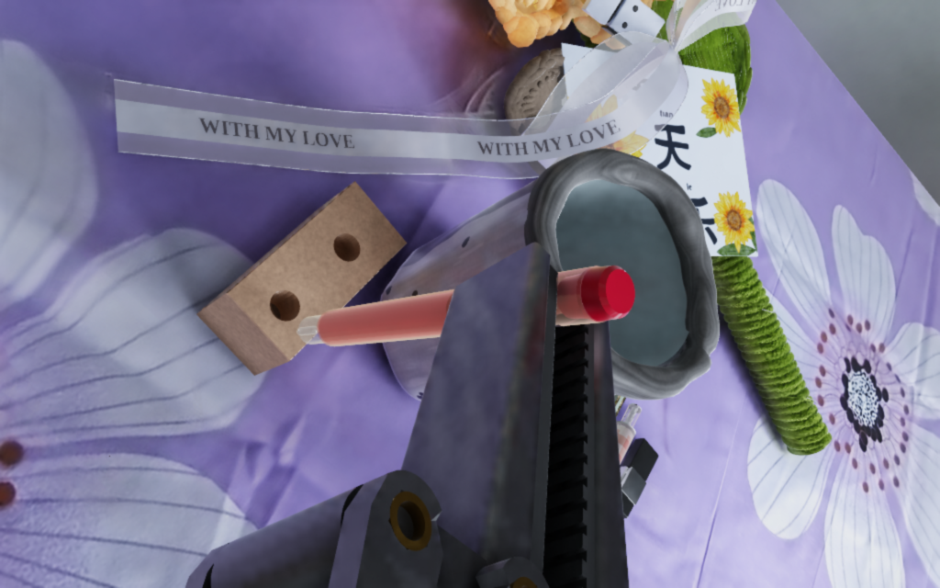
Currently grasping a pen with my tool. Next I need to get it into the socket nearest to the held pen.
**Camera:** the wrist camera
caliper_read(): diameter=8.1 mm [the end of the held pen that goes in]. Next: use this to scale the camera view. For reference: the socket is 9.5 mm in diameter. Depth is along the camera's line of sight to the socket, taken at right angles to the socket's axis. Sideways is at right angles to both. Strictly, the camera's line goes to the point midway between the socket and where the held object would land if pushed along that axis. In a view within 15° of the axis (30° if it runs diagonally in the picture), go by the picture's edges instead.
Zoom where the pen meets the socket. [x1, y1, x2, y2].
[210, 260, 370, 420]
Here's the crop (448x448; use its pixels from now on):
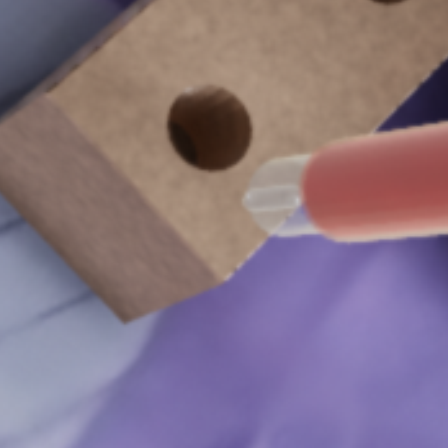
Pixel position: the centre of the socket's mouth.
(210, 127)
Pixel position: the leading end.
(249, 201)
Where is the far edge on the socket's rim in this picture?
(246, 109)
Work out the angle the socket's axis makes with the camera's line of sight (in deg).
25°
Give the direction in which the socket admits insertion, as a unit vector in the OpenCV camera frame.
[-0.57, 0.23, 0.79]
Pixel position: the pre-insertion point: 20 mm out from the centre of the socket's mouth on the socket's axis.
(286, 84)
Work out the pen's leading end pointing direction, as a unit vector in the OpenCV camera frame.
[-0.63, 0.10, 0.77]
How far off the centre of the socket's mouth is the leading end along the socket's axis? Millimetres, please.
2 mm
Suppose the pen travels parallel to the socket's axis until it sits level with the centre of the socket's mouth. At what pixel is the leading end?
(239, 205)
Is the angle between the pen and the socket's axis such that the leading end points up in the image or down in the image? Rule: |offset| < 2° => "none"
Up
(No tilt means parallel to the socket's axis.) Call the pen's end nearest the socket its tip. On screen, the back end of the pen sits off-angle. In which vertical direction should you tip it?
Up
